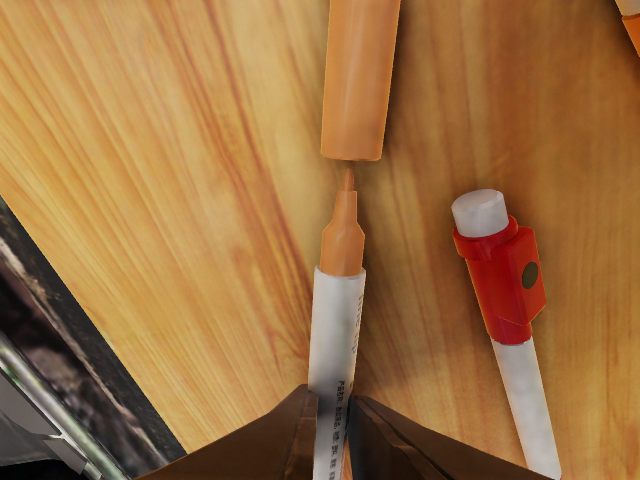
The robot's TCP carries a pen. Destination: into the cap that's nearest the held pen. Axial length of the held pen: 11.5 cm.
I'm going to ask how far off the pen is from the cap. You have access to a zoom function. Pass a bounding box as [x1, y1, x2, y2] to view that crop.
[270, 130, 460, 320]
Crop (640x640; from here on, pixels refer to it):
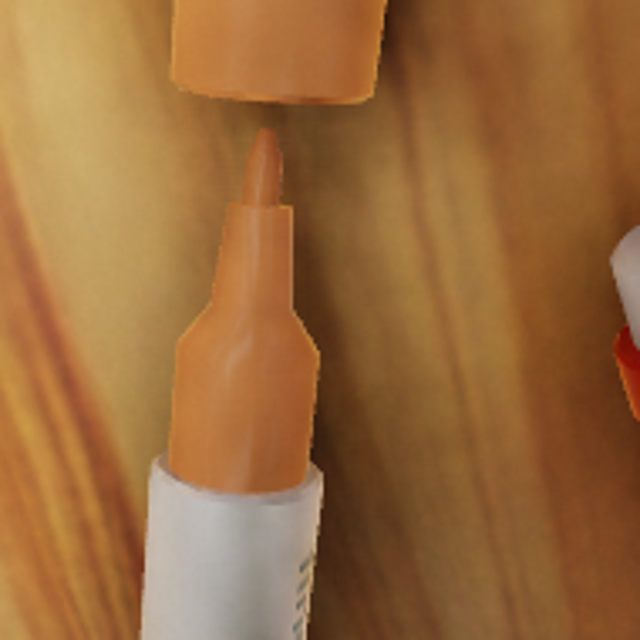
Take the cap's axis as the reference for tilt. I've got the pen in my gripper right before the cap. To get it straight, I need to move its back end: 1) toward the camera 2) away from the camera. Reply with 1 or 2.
2
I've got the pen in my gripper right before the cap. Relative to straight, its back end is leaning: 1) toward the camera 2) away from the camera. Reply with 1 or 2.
1
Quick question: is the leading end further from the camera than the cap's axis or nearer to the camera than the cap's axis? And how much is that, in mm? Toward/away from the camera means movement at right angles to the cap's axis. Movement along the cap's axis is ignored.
Unclear from this view: somewhere between 2.0 mm nearer and 11.0 mm further. I'd look again from closer, or from another side.
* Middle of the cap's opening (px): (270, 94)
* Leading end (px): (266, 129)
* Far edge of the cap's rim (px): (271, 88)
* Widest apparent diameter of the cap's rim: 173 px
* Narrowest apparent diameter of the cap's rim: 13 px
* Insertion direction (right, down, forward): [0.06, -0.93, -0.37]
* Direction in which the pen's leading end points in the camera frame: [0.06, -0.96, -0.27]
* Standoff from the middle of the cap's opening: 2.4 mm
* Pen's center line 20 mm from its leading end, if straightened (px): (241, 403)
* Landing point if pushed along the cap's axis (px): (270, 91)
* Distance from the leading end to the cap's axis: 2.2 mm
